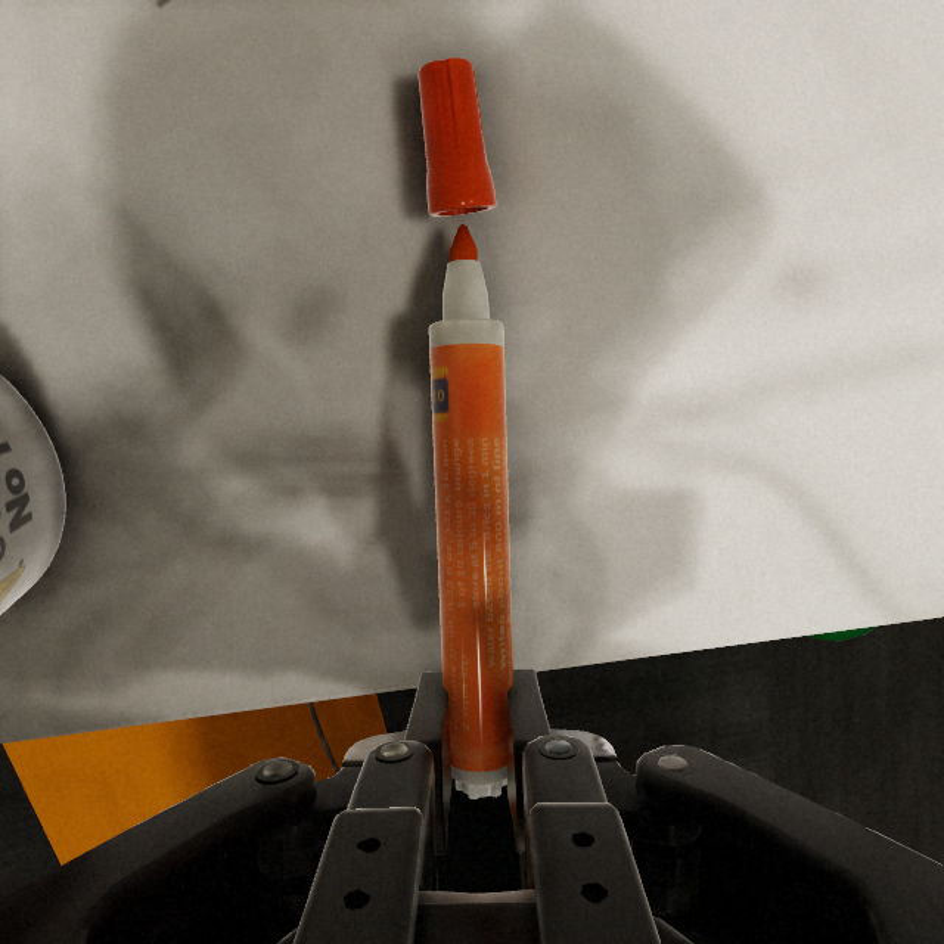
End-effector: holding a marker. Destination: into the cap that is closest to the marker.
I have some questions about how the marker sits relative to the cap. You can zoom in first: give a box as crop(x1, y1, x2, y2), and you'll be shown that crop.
crop(360, 180, 560, 380)
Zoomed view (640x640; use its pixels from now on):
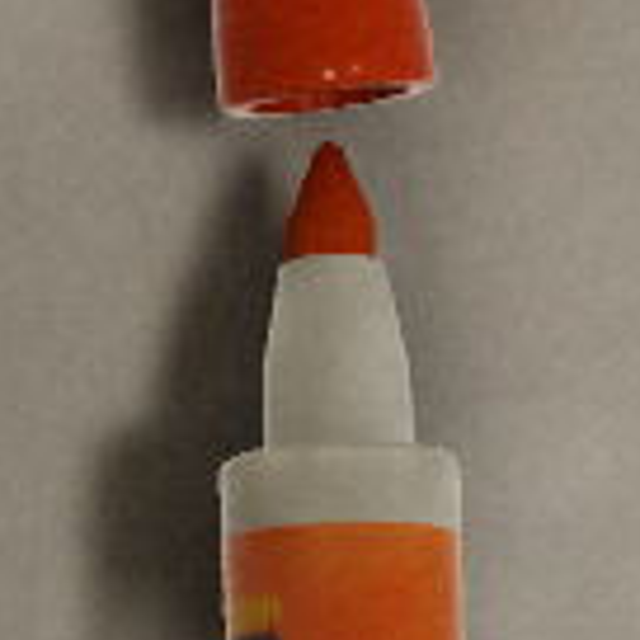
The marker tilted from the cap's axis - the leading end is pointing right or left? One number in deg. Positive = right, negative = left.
5
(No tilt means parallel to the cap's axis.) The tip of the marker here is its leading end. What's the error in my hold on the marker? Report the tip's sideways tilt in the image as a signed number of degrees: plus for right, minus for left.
5°
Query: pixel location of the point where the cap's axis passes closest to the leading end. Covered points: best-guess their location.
(333,139)
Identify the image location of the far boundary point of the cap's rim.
(329,108)
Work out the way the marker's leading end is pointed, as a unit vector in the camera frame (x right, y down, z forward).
[-0.03, -1.00, -0.05]
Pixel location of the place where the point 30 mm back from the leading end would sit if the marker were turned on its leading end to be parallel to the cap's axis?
(381,580)
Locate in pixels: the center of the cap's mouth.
(328,100)
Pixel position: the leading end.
(328,140)
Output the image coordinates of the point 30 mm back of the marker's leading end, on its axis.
(342,583)
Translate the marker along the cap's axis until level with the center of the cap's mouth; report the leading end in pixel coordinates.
(323,100)
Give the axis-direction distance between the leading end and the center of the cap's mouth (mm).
3 mm
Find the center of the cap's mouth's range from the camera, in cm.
15.1 cm
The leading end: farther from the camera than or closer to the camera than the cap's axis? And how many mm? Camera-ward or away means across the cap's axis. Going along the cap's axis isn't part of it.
Unclear from this view: probably between 4 mm closer and 9 mm farther. A closer look or another angle would help.
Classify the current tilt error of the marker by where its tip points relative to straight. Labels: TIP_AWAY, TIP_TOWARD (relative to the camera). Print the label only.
TIP_AWAY
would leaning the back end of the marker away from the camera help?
yes
